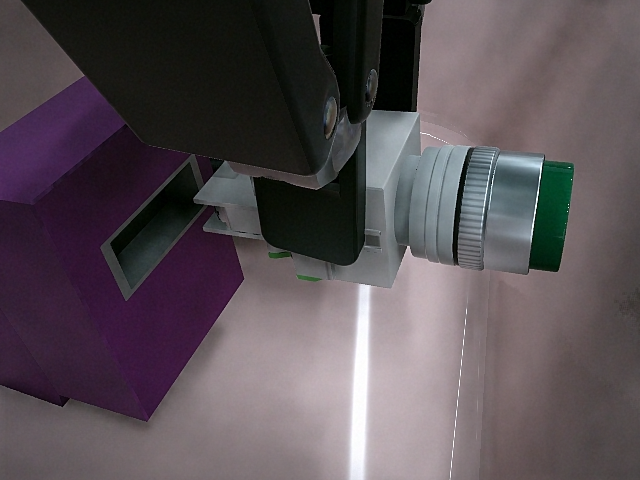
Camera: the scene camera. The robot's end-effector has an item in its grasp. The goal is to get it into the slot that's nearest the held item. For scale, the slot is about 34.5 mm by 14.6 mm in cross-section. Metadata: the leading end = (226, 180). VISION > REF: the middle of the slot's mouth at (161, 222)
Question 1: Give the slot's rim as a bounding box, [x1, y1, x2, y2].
[109, 161, 203, 289]
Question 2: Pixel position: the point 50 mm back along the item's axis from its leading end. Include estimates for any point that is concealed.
(416, 201)
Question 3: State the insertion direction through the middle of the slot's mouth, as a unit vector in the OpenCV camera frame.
[-0.92, -0.14, 0.36]
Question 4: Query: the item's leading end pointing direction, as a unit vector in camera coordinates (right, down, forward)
[-0.93, -0.13, 0.35]
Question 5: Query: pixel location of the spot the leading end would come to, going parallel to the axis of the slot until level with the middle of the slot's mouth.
(189, 176)
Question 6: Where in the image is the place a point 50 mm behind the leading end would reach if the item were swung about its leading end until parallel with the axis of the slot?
(415, 202)
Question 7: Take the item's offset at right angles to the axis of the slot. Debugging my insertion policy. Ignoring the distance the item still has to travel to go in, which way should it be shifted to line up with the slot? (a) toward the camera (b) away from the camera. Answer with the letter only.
a
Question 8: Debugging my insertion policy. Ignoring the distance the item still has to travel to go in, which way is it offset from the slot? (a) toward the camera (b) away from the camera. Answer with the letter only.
b
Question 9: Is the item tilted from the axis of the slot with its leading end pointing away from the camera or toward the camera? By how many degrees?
Toward, 1 deg
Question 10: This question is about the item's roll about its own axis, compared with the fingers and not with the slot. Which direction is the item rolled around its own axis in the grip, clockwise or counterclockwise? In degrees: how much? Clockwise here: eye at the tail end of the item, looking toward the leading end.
Clockwise, 3 deg
